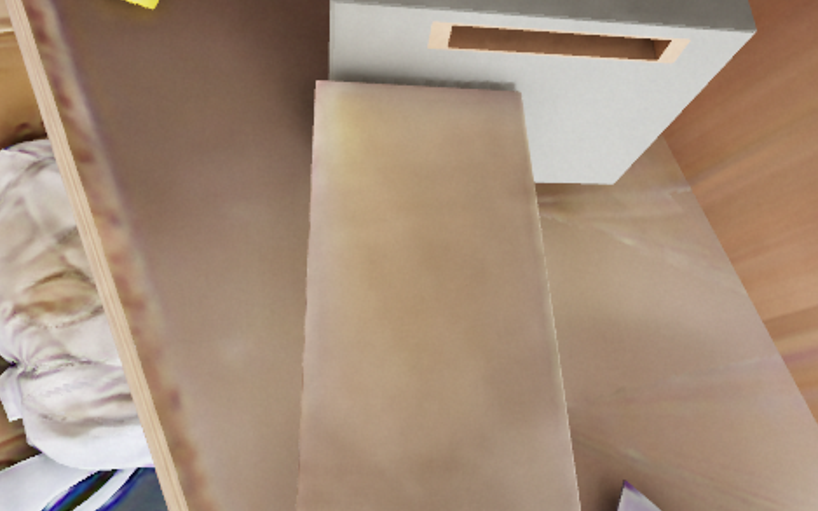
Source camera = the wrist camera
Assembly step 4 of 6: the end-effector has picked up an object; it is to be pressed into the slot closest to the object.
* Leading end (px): [420, 91]
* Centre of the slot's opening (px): [560, 43]
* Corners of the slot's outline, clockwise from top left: [452, 24], [673, 40], [657, 60], [446, 47]
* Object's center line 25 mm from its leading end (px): [426, 193]
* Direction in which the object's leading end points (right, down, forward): [-0.08, -0.86, 0.50]
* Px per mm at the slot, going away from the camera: 2.9
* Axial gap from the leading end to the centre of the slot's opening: 2 mm
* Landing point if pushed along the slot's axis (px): [420, 83]
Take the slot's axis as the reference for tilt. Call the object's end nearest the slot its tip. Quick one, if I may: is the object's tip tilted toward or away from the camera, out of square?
Away
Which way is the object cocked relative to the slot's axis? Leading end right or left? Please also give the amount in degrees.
Left, 2°
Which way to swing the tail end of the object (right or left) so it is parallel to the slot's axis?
Left
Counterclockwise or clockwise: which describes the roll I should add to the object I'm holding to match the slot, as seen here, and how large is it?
Counterclockwise, 3°.
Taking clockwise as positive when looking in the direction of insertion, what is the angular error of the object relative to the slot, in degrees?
3°
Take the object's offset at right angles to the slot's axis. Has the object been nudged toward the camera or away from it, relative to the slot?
Away from it
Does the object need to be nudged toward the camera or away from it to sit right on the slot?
Toward it
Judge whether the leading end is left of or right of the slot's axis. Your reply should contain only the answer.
Left
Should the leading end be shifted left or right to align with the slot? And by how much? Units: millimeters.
Right, 30 mm
